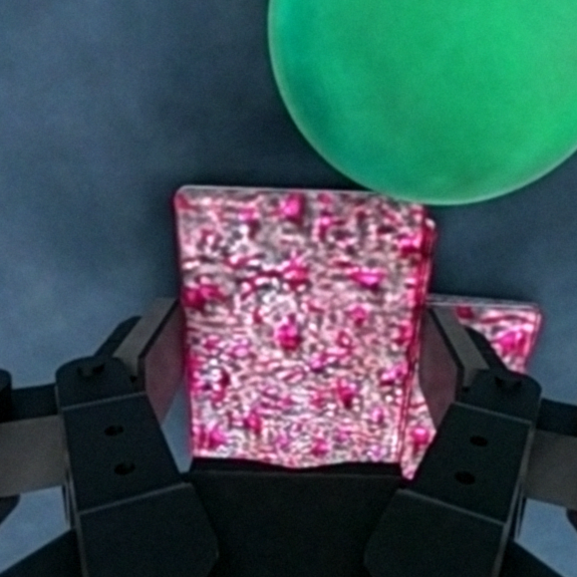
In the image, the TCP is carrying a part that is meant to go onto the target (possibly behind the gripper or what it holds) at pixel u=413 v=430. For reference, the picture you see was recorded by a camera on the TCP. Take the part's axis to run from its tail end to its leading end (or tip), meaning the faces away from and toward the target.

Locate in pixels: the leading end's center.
(307, 356)
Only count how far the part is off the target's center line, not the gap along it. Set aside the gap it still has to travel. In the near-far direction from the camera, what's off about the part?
It's too near the camera.
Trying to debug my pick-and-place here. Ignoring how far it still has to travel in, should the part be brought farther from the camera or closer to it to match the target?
Farther
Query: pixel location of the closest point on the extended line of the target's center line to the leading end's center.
(414, 435)
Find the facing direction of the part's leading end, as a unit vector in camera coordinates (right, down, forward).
[-0.01, -0.41, 0.91]
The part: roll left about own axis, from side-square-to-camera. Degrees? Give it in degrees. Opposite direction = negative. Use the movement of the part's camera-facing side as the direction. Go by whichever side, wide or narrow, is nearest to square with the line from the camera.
-1
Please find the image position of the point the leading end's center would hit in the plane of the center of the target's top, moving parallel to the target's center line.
(307, 353)
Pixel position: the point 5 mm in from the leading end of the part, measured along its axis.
(306, 368)
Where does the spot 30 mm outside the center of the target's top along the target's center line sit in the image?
(432, 519)
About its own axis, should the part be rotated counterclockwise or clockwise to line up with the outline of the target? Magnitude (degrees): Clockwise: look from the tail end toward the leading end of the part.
0 deg
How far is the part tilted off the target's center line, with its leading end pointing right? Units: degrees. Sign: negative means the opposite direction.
1
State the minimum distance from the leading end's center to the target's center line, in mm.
42.8 mm
